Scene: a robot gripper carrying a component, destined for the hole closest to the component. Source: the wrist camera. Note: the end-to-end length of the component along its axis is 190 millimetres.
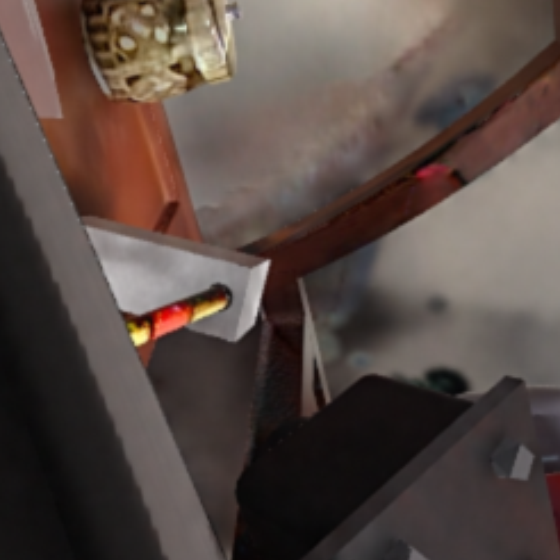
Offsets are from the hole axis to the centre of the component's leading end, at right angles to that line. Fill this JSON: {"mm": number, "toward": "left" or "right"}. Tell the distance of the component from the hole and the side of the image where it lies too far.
{"mm": 3.8, "toward": "right"}
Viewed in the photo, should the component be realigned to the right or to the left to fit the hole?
Left
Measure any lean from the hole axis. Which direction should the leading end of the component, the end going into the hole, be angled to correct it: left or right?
left
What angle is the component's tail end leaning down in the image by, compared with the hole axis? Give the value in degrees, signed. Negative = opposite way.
7.4
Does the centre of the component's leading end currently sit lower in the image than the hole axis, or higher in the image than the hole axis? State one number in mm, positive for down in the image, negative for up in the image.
-2.1
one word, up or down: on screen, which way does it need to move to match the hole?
down
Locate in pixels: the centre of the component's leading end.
[219, 296]
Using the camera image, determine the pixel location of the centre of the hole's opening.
[218, 297]
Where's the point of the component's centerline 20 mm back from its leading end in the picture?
[181, 312]
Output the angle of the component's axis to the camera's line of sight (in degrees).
35.4
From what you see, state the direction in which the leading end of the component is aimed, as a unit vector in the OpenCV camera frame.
[0.61, -0.21, 0.76]
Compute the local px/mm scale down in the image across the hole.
3.1
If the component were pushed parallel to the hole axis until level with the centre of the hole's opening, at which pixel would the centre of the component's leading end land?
[229, 291]
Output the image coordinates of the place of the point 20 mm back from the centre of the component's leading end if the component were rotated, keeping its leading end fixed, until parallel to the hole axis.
[204, 305]
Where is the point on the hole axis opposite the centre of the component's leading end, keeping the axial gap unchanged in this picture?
[207, 303]
